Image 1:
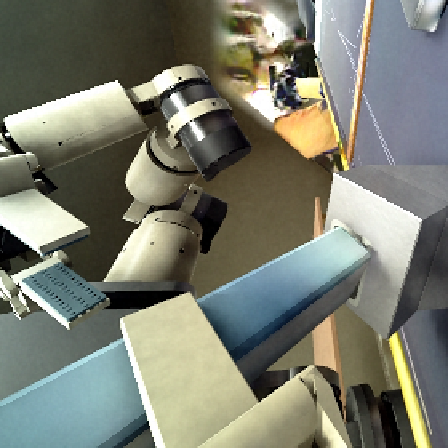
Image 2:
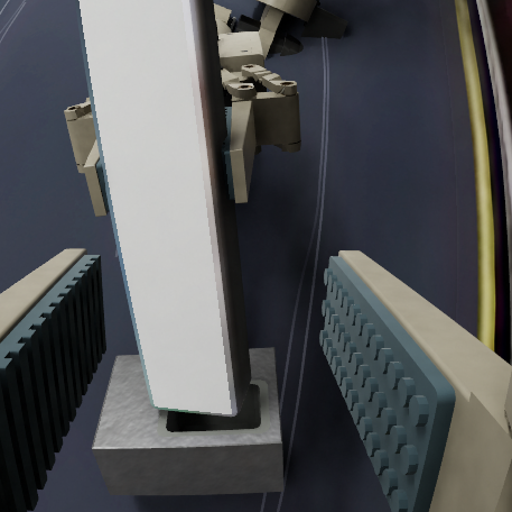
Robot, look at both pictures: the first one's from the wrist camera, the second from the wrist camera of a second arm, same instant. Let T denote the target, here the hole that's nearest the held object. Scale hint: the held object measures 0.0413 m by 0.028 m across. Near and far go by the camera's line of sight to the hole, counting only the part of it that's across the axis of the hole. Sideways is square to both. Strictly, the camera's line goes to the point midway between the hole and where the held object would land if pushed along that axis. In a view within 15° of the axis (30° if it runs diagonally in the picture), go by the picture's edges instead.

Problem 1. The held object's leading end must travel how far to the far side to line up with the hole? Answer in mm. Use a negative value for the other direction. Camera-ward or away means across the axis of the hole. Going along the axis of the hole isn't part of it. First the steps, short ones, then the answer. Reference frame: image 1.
Image 1: leading end at (345, 261), hole at (344, 262)
Image 2: leading end at (202, 395), hole at (213, 407)
Let g be the gap along the axis, d the offset away from image 1's camera, and s the offset downward in image 1
s ≈ -0.1 mm
In image 1 it looks -0.7 mm out along the axis: 0.76 g + 0.65 d = -0.7
In image 2 it looks 5.9 mm out along the axis: 0.71 g - 0.5 d + 0.5 s = 5.9
Solving: g = 4.2 mm, d = -6.0 mm
So: 6.0
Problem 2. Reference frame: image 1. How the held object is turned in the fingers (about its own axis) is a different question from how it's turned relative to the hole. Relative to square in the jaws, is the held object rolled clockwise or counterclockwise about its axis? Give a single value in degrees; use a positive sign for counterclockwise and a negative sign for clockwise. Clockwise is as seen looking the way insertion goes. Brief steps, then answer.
Across its leading end, its midline runs from (330, 247) to (361, 276)
Square in the fingers, that would run from (329, 250) to (363, 273)
So it's rolled about 12° clockwise
So: -12
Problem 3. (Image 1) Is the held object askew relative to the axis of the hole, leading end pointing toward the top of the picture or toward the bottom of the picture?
up
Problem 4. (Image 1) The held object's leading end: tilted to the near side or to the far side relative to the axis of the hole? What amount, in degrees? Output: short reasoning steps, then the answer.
Leading end at (345, 261)
50 mm back along its center line: (283, 304)
If it were straight, that would be at (278, 300)
The difference has a component of 3.2 px to the near side
At about 1.02 px/mm, that's 3.2 / 1.02 = 3.1 mm
Its rear end leans asin(3.1 / 50) = 4° that way, so its leading end points to the far side
So: 4° to the far side
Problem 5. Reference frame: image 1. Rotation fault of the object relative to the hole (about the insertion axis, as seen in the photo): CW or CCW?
CW
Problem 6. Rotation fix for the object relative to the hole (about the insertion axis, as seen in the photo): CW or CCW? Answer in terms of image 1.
CCW
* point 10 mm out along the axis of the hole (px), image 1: (334, 268)
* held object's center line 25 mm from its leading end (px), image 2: (195, 350)
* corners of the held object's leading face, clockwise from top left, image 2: (171, 374), (251, 381), (237, 419), (152, 410)
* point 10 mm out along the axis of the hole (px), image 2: (211, 391)
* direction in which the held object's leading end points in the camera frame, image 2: [0.10, 0.87, 0.48]
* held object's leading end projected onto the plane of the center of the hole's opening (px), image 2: (203, 402)
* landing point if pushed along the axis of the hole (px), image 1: (350, 259)
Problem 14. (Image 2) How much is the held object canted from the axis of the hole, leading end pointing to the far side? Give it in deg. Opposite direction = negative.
-5
